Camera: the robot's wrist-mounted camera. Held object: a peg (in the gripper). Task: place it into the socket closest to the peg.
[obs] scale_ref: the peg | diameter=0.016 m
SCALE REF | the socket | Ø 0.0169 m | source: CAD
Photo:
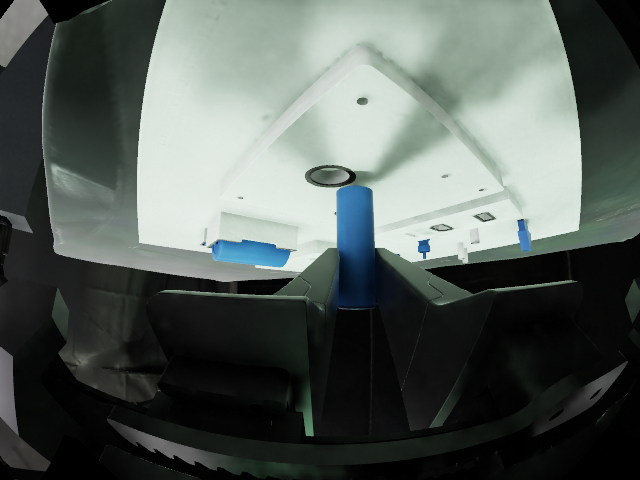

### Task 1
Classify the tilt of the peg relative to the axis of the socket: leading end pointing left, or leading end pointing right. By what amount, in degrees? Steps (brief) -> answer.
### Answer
Leading end at (354, 191)
30 mm back along its center line: (355, 260)
If it were straight, that would be at (356, 260)
The difference has a component of 0.4 px left
At about 2.44 px/mm, that's 0.4 / 2.44 = 0.2 mm
Its tail end leans asin(0.2 / 30) = 0° that way
So: 0°
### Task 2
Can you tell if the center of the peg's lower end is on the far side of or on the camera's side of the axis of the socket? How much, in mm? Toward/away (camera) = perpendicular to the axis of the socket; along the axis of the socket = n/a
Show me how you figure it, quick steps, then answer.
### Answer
Leading end at (354, 191), socket at (329, 177)
Gap along the axis ≈ 6.1 mm
Pushed straight in, it lands at (353, 178)
Its miss has a component of 1.8 px away from the camera
Scale that way ≈ 1.01 px/mm
Offset = 1.8 / 1.01 = 1.8 mm
So: far side, 1.8 mm
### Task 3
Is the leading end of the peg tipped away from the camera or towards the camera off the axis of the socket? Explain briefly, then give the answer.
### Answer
If it were straight, the peg would be seen about 66° from end-on
It's seen about 71° from end-on
Its tail end leans 71 - 66 = 5° away from the camera, so its leading end points towards the camera
So: towards
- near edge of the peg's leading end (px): (355, 184)
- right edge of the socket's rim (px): (349, 176)
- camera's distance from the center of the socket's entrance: 11.8 cm
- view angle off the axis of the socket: 63°
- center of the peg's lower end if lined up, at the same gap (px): (330, 190)
